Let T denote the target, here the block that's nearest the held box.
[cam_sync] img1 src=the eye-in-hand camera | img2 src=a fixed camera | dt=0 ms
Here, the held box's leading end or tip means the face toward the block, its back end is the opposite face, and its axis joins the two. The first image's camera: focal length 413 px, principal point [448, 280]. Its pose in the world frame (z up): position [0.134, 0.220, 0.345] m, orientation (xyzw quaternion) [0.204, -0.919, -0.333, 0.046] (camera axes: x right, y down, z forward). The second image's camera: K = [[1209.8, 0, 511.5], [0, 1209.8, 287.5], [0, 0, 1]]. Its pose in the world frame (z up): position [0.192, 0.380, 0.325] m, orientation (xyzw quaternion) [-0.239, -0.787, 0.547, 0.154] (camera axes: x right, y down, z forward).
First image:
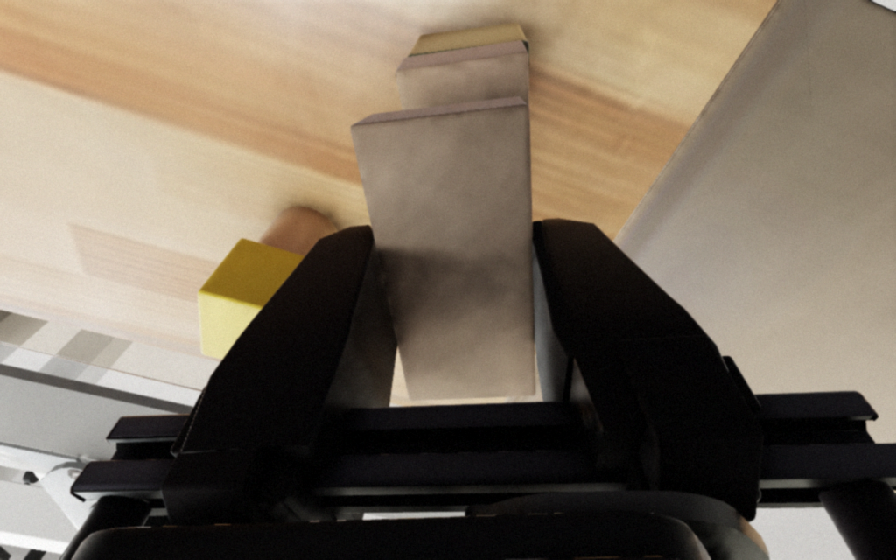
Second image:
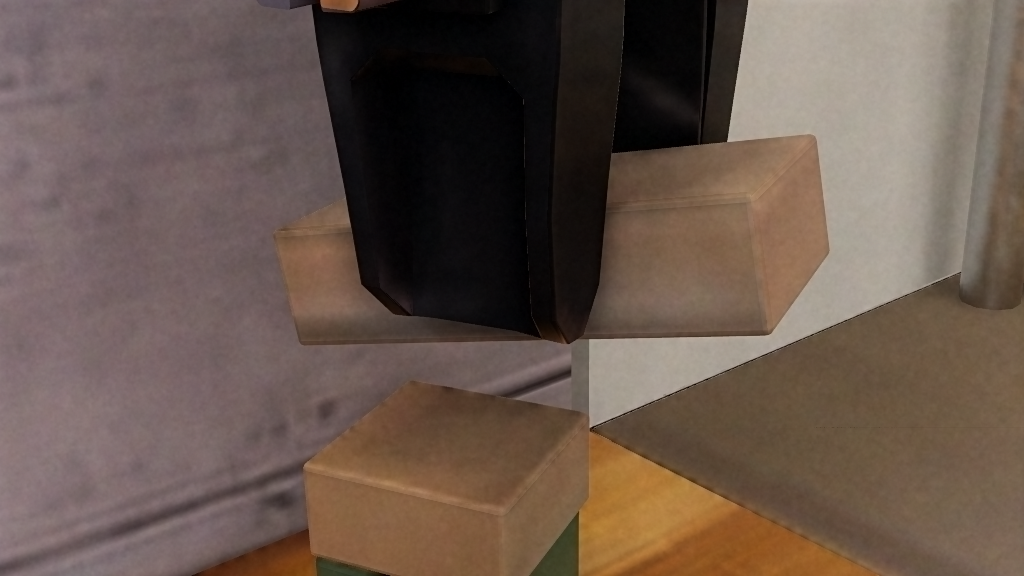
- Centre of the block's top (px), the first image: [467, 130]
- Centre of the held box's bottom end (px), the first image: [460, 250]
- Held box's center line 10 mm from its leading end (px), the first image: [458, 270]
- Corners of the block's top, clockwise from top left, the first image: [392, 69], [530, 50], [531, 182], [417, 193]
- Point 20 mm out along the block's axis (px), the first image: [465, 165]
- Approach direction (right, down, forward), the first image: [0.05, -0.63, 0.77]
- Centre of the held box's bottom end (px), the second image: [561, 301]
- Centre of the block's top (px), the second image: [451, 436]
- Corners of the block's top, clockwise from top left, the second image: [297, 464], [409, 376], [593, 411], [504, 512]
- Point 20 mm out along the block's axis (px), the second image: [445, 300]
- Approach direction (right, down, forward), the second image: [0.02, 0.93, 0.35]
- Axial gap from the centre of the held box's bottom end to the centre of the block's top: 23.6 mm
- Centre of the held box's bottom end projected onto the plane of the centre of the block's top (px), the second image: [562, 472]
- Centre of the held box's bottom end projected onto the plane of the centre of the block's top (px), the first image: [462, 198]

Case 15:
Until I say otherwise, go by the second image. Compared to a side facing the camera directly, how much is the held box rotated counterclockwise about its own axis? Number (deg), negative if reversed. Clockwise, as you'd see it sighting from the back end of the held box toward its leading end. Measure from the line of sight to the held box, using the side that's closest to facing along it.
-27

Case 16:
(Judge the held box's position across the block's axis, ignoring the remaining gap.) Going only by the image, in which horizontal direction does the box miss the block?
Rightward

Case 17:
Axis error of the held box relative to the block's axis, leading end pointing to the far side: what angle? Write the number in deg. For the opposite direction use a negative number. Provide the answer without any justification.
-5

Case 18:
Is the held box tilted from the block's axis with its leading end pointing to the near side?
Yes

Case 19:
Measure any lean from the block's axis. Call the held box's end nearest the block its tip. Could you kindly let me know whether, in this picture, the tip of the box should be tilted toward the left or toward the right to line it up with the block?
The tip should be tilted toward the left.

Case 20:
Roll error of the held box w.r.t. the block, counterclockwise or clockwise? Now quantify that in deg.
0°

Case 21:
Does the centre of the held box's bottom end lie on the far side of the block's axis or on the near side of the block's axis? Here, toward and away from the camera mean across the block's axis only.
Near side

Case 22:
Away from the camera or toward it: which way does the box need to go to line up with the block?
away
